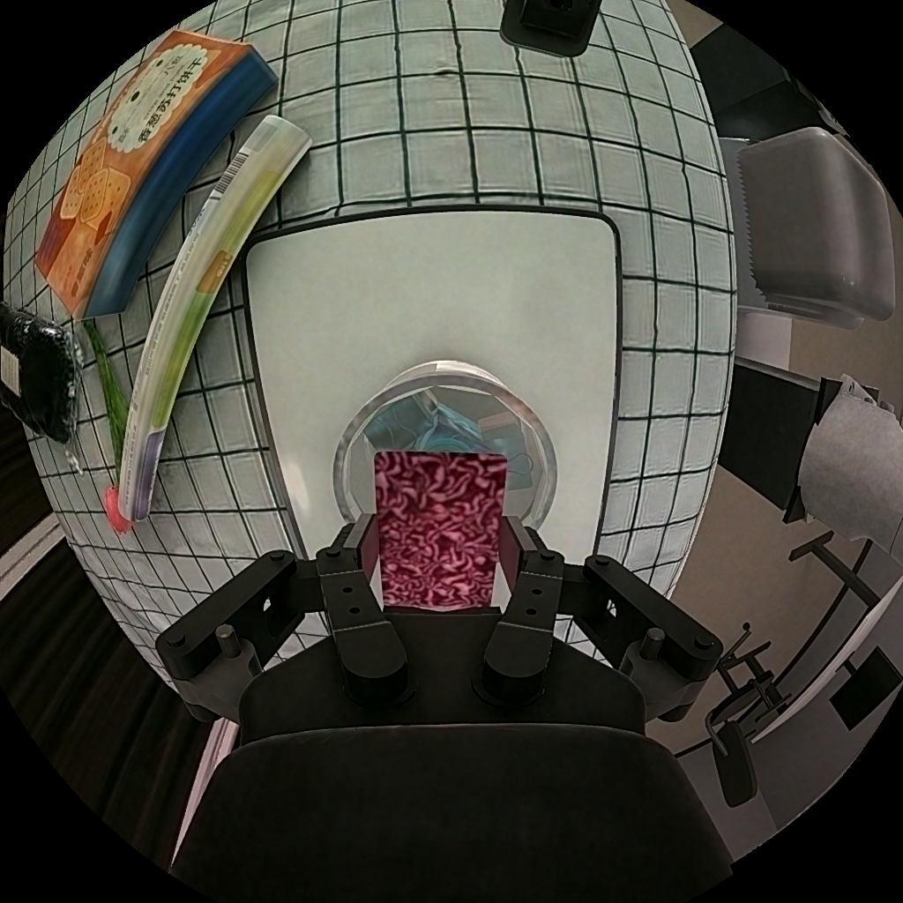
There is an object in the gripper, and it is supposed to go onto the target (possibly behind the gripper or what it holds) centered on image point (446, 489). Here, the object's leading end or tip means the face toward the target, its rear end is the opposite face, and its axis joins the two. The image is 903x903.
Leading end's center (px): (437, 539)
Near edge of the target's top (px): (443, 373)
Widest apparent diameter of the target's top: 224 px
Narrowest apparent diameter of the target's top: 200 px
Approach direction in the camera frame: [-0.04, -0.38, 0.92]
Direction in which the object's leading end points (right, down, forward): [-0.04, -0.30, 0.95]
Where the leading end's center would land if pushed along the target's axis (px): (437, 534)
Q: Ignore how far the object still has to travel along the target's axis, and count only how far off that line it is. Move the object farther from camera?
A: No
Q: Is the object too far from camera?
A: Yes
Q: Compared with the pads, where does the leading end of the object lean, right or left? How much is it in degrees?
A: Unclear from this view: somewhere between 6° left and 26° right. I'd look again from closer, or from another side.
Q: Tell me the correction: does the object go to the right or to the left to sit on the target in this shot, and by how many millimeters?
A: To the right, 4.7 millimeters
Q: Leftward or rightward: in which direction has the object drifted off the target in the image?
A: Leftward
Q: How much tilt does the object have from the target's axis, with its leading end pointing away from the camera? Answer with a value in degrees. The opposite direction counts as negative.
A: 5
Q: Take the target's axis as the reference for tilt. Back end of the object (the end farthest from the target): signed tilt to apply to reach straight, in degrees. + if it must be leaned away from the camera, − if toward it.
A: 5°
